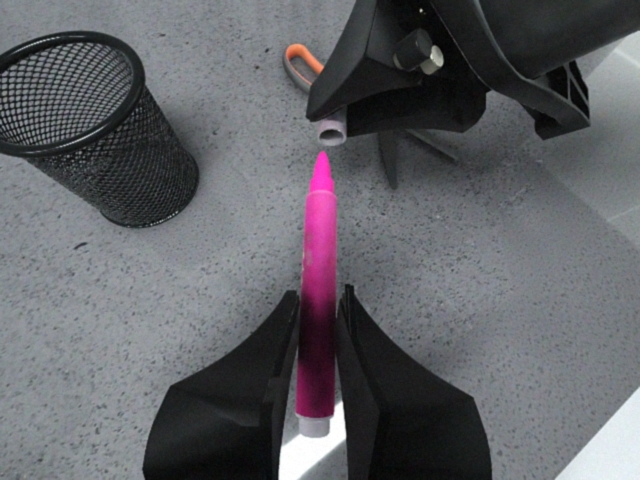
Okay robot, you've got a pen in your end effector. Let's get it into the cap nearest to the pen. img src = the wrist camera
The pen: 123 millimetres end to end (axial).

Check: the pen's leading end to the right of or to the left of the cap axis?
left
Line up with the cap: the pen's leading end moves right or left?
right
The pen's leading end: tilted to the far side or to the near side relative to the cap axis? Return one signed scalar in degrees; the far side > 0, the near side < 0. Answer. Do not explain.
-1
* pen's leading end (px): (322, 152)
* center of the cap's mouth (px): (331, 137)
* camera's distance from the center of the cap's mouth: 16.3 cm
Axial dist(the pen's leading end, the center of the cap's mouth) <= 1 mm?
no
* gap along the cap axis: 9.5 mm
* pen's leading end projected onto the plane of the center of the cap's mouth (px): (323, 136)
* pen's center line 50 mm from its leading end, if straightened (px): (320, 246)
